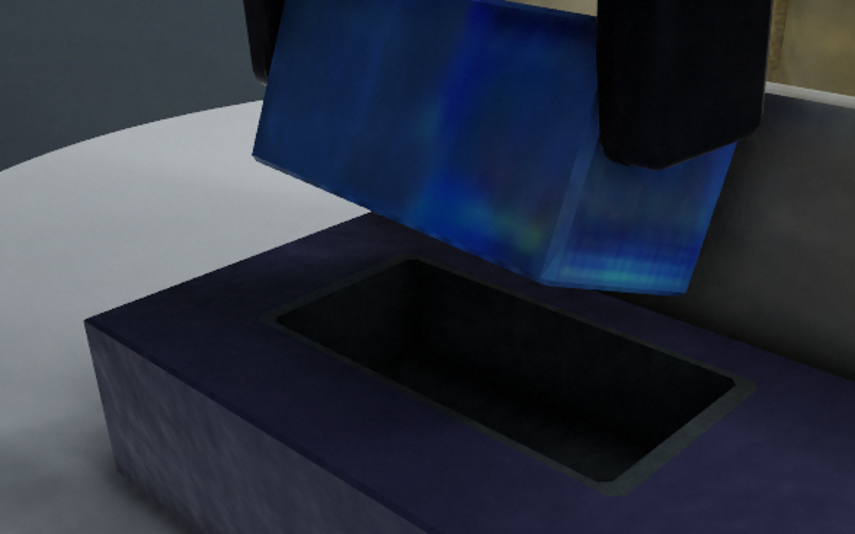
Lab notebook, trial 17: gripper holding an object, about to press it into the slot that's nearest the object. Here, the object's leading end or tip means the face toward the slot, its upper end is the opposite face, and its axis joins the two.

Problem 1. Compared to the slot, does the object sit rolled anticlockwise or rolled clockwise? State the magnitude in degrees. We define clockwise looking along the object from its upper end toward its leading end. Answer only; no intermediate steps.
4 degrees clockwise

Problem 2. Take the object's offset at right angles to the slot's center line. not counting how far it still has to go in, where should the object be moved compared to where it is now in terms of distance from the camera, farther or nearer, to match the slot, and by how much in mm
nearer, 6.1 mm

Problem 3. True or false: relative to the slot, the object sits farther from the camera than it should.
True

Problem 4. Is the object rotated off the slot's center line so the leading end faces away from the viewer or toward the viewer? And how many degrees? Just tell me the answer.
15 degrees toward

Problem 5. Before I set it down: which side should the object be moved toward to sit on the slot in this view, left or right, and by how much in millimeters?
Right, 5.0 millimeters

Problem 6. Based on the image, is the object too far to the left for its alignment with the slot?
Yes

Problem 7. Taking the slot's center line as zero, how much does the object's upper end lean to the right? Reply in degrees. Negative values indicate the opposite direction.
+16

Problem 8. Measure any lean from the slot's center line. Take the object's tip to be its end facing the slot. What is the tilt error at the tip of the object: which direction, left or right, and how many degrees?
Left, 16°
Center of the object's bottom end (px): [451, 223]
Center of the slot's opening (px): [489, 348]
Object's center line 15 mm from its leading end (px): [481, 113]
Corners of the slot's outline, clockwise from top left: [269, 319], [412, 257], [742, 382], [605, 486]
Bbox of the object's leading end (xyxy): [245, 157, 690, 299]
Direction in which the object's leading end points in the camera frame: [-0.26, 0.93, 0.25]
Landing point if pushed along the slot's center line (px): [453, 328]
